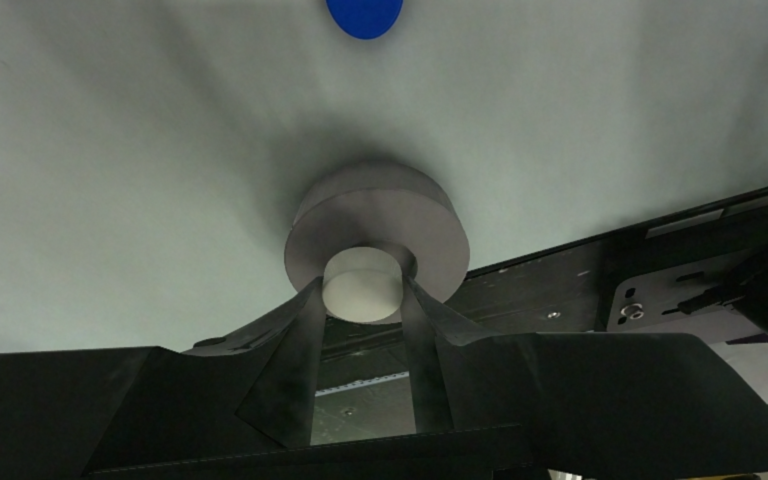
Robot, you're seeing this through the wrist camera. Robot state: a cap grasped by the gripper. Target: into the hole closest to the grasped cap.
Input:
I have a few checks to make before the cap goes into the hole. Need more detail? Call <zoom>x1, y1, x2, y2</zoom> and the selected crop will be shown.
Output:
<zoom>250, 170, 420, 340</zoom>
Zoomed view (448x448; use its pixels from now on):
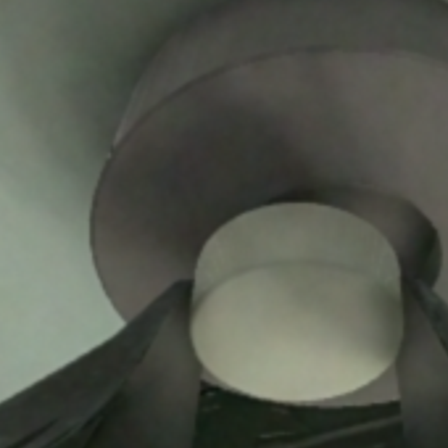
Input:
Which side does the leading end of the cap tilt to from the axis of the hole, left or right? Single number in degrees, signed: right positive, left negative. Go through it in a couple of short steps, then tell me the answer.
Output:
Leading end at (298, 280)
10 mm back along its center line: (298, 316)
If it were straight, that would be at (297, 316)
The difference has a component of 0.4 px right
At about 4.99 px/mm, that's 0.4 / 4.99 = 0.1 mm
Its back end leans asin(0.1 / 10) = 1° that way, so its leading end points left
=> -1
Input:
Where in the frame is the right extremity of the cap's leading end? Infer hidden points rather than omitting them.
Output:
(399, 279)
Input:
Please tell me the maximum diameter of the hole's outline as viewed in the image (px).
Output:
210
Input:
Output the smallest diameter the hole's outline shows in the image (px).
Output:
151
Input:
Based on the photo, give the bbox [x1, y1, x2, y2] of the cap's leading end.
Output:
[196, 202, 399, 345]
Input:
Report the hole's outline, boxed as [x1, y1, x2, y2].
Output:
[231, 181, 441, 333]
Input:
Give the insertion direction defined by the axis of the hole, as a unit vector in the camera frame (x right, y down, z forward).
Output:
[-0.04, -0.61, 0.79]
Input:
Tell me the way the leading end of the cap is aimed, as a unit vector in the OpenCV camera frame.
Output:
[-0.04, -0.61, 0.79]
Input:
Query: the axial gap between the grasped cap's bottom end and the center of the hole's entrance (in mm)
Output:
7.1
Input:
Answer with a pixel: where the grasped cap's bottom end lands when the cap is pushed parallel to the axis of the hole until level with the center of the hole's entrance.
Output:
(299, 256)
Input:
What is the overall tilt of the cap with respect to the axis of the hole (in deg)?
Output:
0
